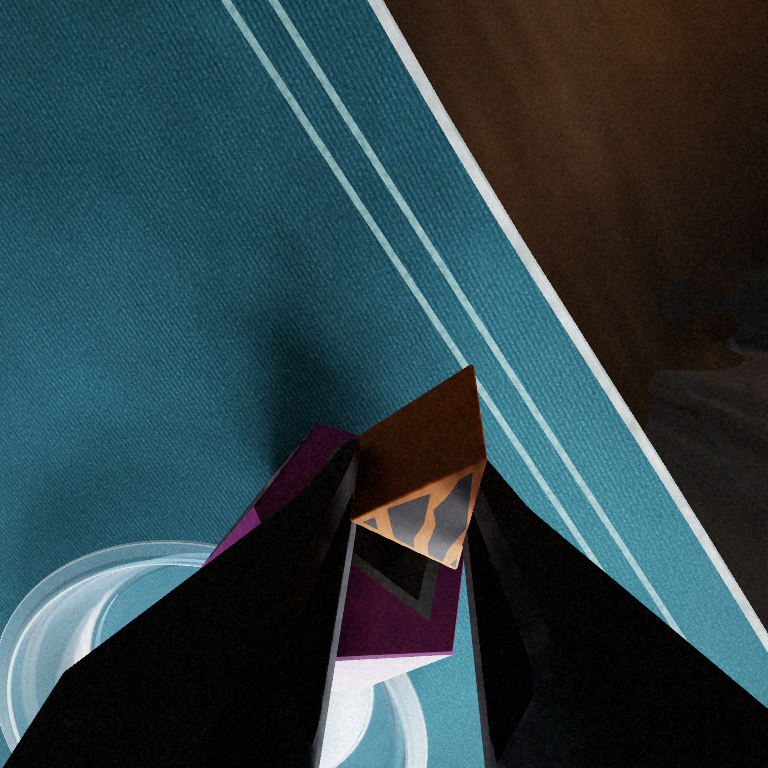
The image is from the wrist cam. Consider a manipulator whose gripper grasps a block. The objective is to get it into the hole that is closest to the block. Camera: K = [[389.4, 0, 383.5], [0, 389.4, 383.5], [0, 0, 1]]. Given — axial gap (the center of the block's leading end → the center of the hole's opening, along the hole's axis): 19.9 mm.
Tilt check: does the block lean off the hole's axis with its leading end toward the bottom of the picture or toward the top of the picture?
Up

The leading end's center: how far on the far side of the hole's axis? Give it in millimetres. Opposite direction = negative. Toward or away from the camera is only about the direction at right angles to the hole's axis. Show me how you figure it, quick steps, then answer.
Leading end at (407, 501), hole at (378, 525)
Gap along the axis ≈ 19.9 mm
Pushed straight in, it lands at (370, 529)
Its miss has a component of 9.2 px to the near side
Scale that way ≈ 2.26 px/mm
Offset = 9.2 / 2.26 = 4.1 mm
Answer: -4.1

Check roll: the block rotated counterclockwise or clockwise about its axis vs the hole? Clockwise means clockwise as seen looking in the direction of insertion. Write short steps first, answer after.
Across its leading end, its midline runs from (406, 547) to (408, 462)
Matched to the hole, that would run from (394, 539) to (418, 470)
So it's rolled about 20° counterclockwise
Answer: Counterclockwise

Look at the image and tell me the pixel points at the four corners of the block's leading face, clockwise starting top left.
(360, 433), (449, 487), (454, 570), (348, 521)

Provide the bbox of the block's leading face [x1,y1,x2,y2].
[348, 433, 454, 570]

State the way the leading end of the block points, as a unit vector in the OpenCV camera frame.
[-0.69, 0.48, 0.55]

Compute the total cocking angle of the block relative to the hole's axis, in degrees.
11°
